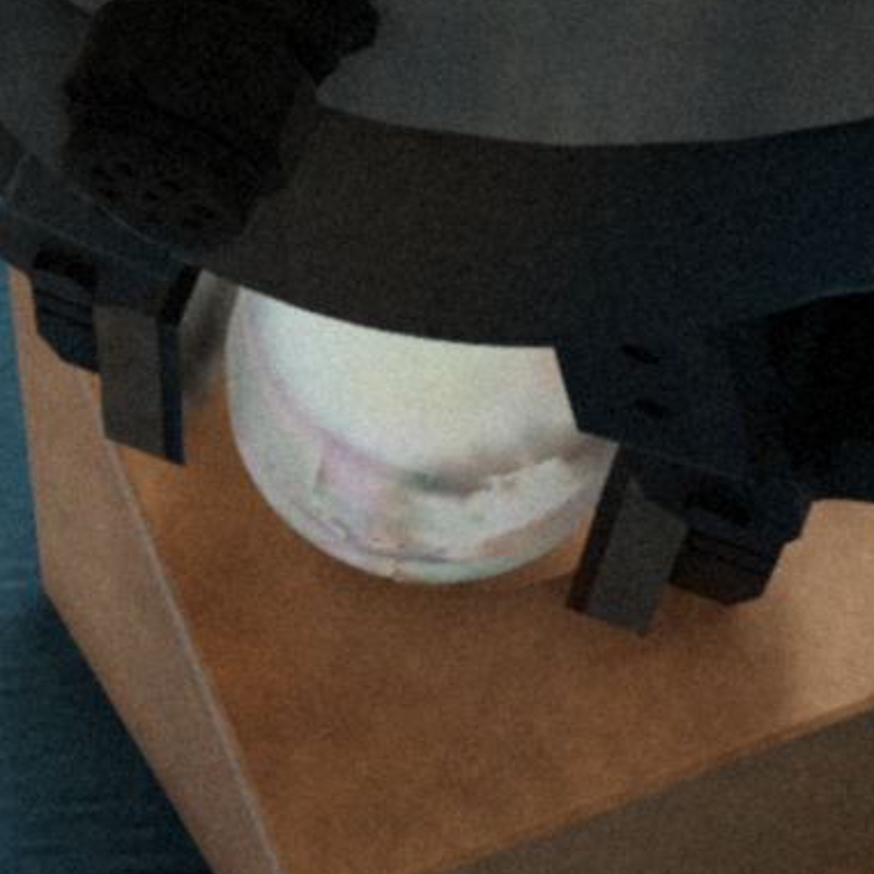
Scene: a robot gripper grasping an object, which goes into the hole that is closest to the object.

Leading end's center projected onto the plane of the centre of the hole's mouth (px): (441, 471)
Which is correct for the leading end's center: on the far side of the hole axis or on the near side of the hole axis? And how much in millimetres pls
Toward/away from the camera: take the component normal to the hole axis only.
Near side, 8 mm
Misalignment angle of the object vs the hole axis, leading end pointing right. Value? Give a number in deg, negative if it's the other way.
-11
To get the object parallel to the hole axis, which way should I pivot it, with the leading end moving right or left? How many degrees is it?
Right, 11°
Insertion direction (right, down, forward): [0.15, 0.40, 0.90]
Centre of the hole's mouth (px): (473, 374)
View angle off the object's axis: 25°
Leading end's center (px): (426, 397)
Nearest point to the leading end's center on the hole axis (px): (459, 297)
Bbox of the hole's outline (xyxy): [242, 165, 708, 591]
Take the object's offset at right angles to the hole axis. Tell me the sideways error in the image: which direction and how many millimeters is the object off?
Left, 4 mm
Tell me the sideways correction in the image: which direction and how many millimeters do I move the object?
Right, 4 mm
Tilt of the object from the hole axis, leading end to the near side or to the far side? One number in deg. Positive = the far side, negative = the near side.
3
